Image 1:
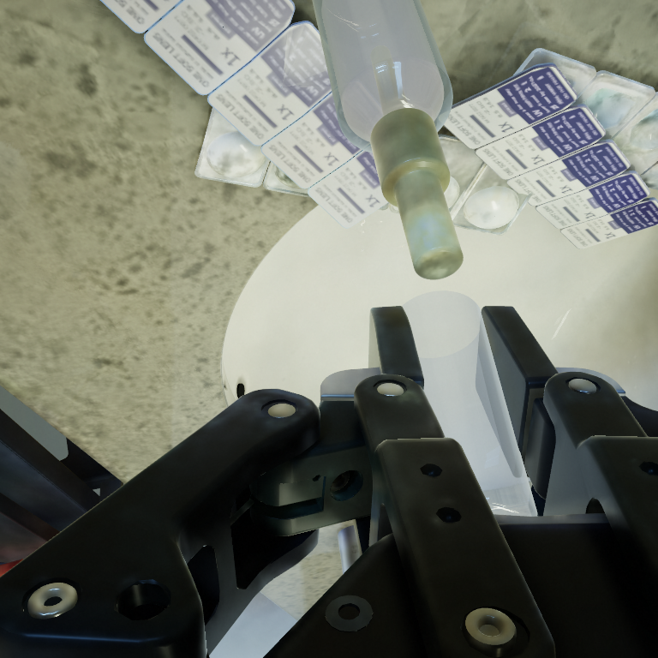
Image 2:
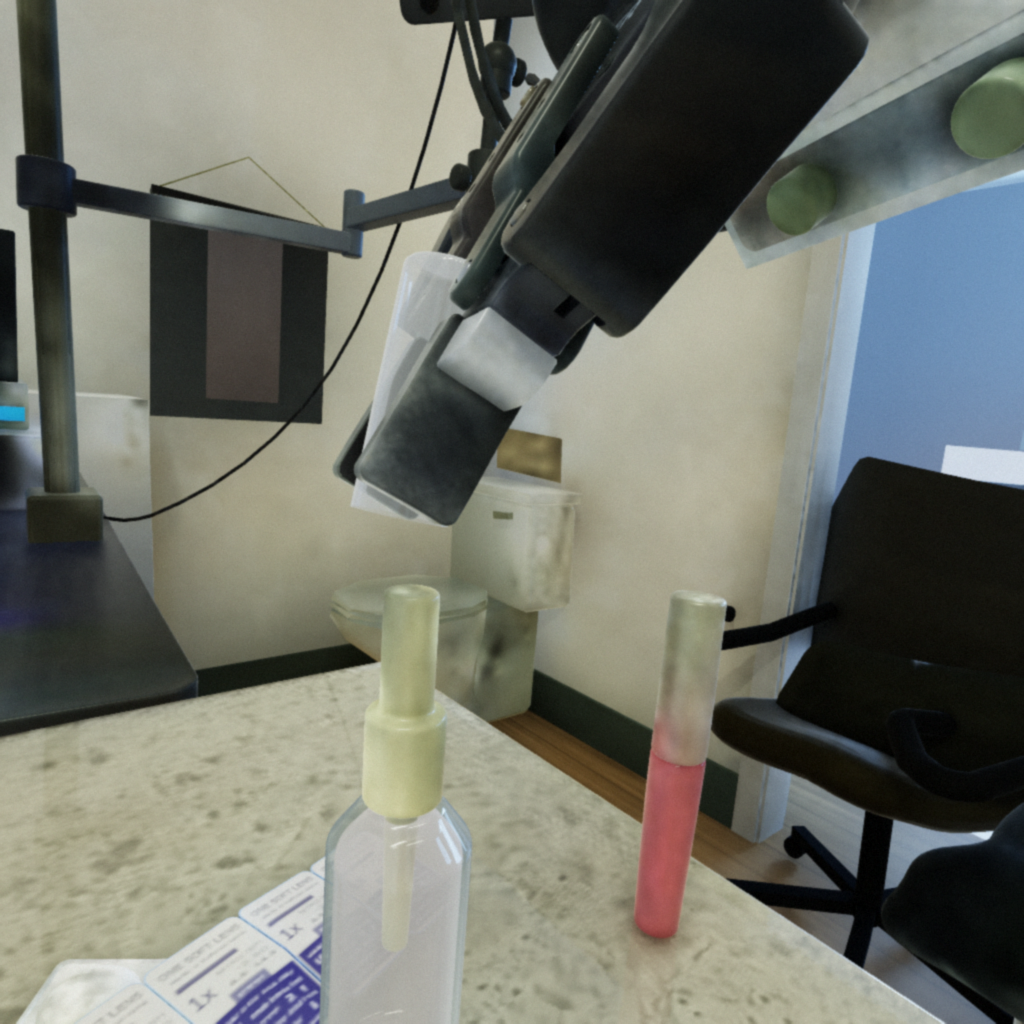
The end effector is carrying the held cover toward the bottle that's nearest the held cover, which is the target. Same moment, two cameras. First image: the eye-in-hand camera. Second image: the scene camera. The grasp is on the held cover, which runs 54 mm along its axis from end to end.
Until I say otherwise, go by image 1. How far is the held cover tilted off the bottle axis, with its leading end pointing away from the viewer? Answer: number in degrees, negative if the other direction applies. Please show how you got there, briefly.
Leading end at (436, 325)
30 mm back along its center line: (459, 426)
If it were straight, that would be at (466, 441)
The difference has a component of 13.3 px toward the viewer
At about 2.22 px/mm, that's 13.3 / 2.22 = 6.0 mm
Its back end leans asin(6.0 / 30) = 12° that way, so its leading end points away from the viewer
=> 12
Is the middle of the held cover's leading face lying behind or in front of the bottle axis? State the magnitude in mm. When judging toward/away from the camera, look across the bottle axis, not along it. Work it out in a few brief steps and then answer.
Image 1: leading end at (436, 325), bottle at (439, 265)
Image 2: leading end at (399, 516), bottle at (412, 590)
Let g be the gap along the axis, d the offset away from image 1's camera, and s the offset to the right in image 1
s ≈ -4.4 mm
In image 1 it looks 13.0 mm out along the axis: 0.78 g + 0.63 d + 0.01 s = 13.0
In image 2 it looks 15.7 mm out along the axis: 0.96 g - 0.15 d - 0.23 s = 15.7
Solving: g = 15.5 mm, d = 1.5 mm
=> Behind, 1.5 mm
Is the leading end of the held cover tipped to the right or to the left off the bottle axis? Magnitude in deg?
Right, 1 degree
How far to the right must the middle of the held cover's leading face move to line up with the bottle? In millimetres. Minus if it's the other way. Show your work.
Leading end at (436, 325), bottle at (439, 265)
Gap along the axis ≈ 15.5 mm
Pushed straight on, it lands at (422, 274)
Its miss has a component of 18.4 px to the left
Scale that way ≈ 4.2 px/mm
Offset = 18.4 / 4.2 = 4.4 mm
=> 4.4
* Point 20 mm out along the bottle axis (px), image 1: (458, 332)
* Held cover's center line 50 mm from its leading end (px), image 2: (450, 289)
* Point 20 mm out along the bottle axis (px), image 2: (417, 498)
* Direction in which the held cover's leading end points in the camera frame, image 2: [-0.22, 0.98, 0.01]
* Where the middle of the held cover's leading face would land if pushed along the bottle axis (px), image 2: (395, 586)
